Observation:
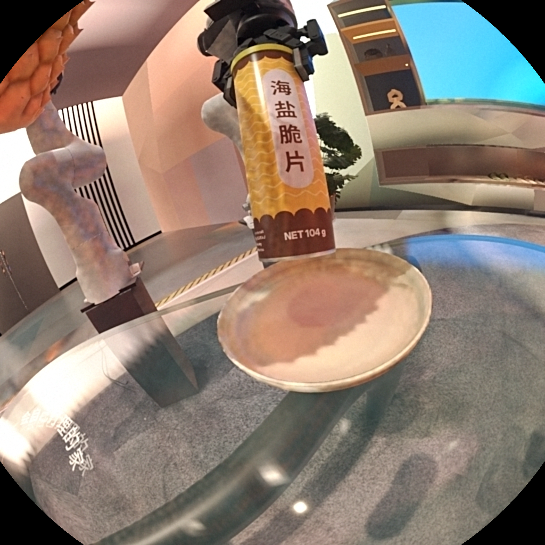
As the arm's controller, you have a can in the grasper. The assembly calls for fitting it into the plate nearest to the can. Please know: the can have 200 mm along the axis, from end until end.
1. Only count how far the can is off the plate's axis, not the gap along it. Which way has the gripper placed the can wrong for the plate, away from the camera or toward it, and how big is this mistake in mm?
Away from the camera, 8.2 mm.
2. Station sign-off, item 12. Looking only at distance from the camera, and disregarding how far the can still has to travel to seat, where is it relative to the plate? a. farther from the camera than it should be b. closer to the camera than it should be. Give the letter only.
a
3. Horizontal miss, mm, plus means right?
-13.2 mm
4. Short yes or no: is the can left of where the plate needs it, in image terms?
Yes
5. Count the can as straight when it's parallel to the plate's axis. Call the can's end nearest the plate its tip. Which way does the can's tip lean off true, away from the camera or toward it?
Toward
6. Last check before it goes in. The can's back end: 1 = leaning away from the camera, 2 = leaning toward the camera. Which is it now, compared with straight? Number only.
1
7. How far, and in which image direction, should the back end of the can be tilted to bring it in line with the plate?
5° to the left
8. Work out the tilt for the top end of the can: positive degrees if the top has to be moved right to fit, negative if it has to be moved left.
-5°
